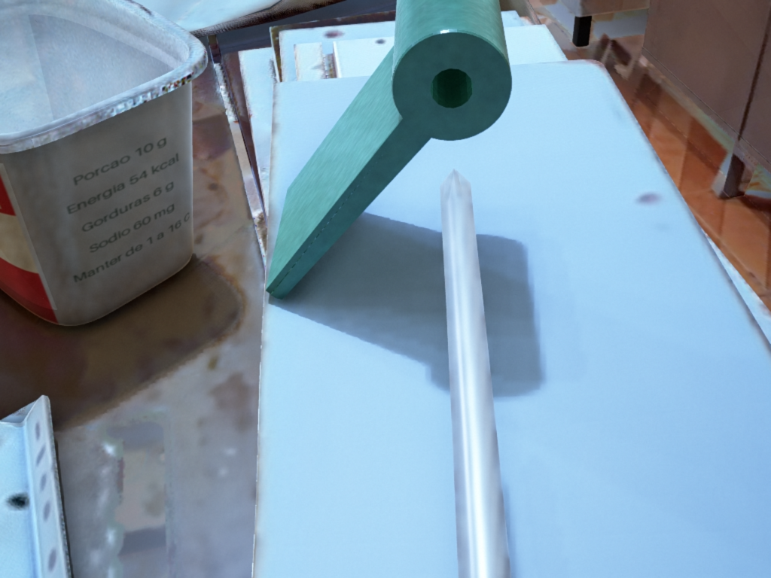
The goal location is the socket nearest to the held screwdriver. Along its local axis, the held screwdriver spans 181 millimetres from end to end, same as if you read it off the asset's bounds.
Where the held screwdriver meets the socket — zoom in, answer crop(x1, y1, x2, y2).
crop(260, 10, 600, 350)
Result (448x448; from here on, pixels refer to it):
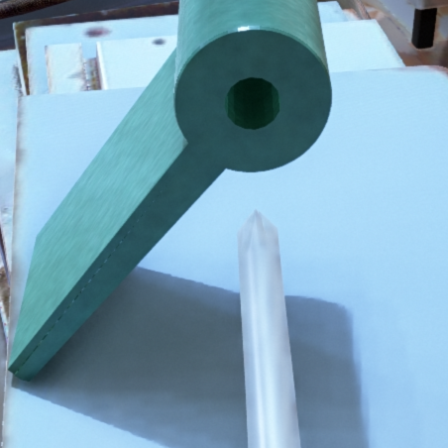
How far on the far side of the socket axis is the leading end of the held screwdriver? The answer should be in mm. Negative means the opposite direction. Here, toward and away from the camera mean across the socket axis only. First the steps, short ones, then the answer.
Leading end at [255, 211], socket at [252, 103]
Gap along the axis ≈ 22.6 mm
Pushed straight in, it lands at [251, 125]
Its miss has a component of 21.3 px further from the camera
Scale that way ≈ 6.61 px/mm
Offset = 21.3 / 6.61 = 3.2 mm
Answer: 3.2
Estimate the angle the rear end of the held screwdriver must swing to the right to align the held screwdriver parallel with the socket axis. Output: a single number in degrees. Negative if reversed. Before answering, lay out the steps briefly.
Leading end at [255, 211]
30 mm back along its center line: [266, 354]
If it were straight, that would be at [263, 364]
The difference has a component of 3.4 px to the right
At about 9.69 px/mm, that's 3.4 / 9.69 = 0.4 mm
Its rear end leans asin(0.4 / 30) = 1° that way, so its leading end points to the left
Answer: -1
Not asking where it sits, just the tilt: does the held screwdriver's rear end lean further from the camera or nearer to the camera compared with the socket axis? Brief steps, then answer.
Leading end at [255, 211]
30 mm back along its center line: [266, 354]
If it were straight, that would be at [263, 364]
The difference has a component of 9.7 px nearer to the camera
At about 7.52 px/mm, that's 9.7 / 7.52 = 1.3 mm
Its rear end leans asin(1.3 / 30) = 2° that way, so its leading end points further from the camera
Answer: nearer
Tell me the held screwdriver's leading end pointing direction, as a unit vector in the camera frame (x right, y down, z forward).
[0.03, -0.60, 0.80]
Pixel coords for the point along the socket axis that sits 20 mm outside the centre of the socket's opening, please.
[256, 178]
